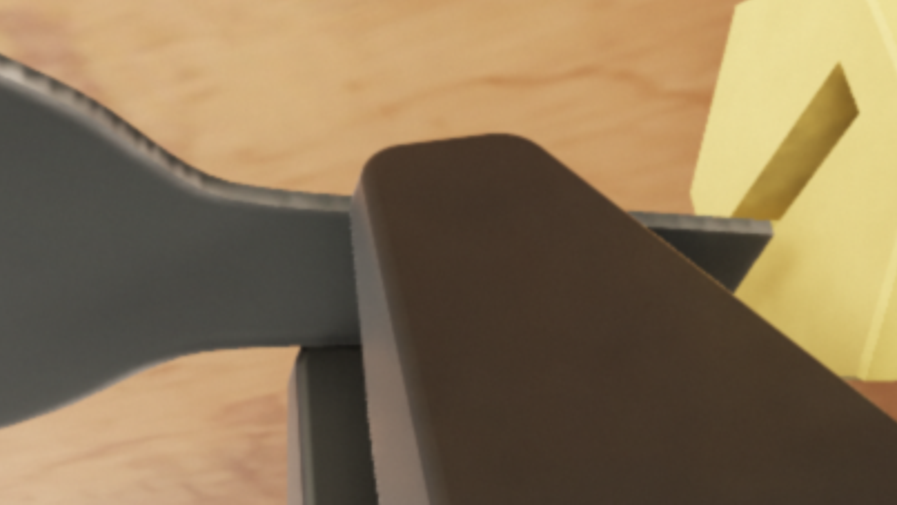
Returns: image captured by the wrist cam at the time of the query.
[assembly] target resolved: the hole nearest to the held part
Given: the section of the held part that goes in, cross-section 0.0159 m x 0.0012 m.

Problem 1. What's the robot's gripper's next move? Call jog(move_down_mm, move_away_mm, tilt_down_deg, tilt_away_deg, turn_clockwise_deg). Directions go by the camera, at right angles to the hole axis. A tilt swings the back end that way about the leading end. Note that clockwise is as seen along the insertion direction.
jog(-8.3, -1.2, -1, -3, -2)
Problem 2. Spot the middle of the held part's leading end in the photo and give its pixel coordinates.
x=736, y=279
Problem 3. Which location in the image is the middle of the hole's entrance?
x=789, y=169
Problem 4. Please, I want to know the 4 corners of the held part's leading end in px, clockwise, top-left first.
x=771, y=219, x=775, y=234, x=704, y=334, x=701, y=320
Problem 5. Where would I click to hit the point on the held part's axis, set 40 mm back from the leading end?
x=138, y=275
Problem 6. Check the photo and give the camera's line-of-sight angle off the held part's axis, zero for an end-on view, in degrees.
65°
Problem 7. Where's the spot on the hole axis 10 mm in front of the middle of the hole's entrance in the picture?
x=667, y=161
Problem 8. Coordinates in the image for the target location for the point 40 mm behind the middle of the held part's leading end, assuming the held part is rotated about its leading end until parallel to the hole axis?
x=140, y=264
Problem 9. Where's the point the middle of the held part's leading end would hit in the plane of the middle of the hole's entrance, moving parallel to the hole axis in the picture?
x=776, y=280
